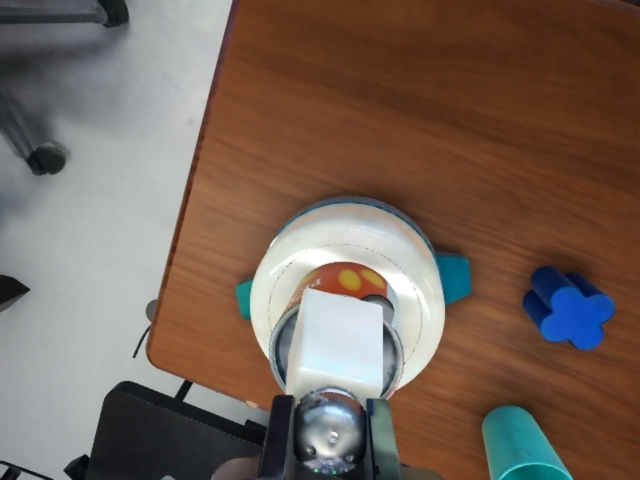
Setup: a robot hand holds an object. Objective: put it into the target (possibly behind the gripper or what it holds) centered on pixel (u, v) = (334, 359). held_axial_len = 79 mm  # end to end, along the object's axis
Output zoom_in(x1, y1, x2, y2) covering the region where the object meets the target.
zoom_in(110, 90, 500, 480)
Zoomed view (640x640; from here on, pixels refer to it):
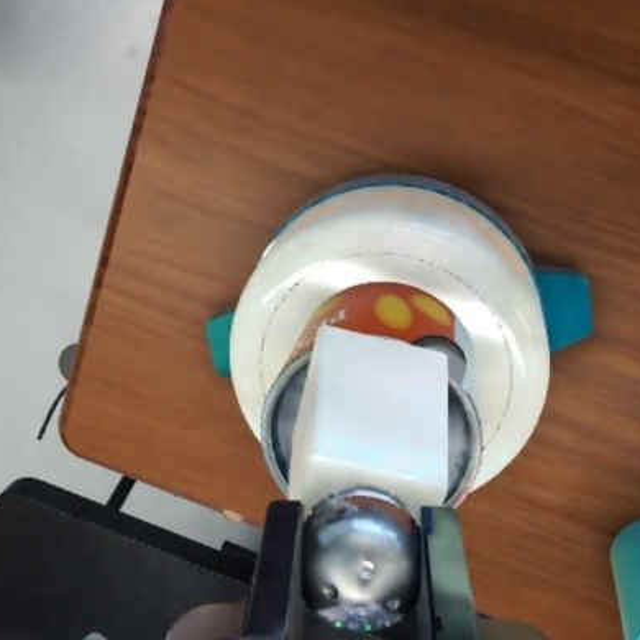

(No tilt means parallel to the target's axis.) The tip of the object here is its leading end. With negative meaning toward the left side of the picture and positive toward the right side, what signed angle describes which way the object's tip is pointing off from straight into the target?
-5°

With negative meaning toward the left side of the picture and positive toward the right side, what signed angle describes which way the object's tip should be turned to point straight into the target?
+5°

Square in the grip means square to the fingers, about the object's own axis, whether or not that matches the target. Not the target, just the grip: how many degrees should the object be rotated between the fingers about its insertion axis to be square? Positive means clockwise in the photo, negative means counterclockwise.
-12°

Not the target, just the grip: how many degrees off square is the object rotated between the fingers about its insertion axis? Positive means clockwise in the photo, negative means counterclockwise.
12°

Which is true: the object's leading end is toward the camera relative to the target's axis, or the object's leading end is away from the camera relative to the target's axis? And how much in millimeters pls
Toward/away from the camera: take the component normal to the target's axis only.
18.0 mm toward

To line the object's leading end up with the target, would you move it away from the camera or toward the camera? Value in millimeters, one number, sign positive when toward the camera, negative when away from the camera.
-18.0

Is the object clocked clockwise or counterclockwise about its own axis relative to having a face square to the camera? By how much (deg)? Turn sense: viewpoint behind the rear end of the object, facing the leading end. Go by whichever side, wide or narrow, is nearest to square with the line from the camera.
11 deg clockwise

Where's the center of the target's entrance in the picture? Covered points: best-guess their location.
(368, 441)

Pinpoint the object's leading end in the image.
(368, 394)

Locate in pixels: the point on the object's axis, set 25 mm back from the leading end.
(366, 441)

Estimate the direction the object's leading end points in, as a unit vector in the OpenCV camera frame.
[0.05, -0.27, 0.96]

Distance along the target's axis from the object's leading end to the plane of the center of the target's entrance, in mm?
7.1 mm

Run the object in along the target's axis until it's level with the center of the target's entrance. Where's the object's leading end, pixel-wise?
(371, 383)
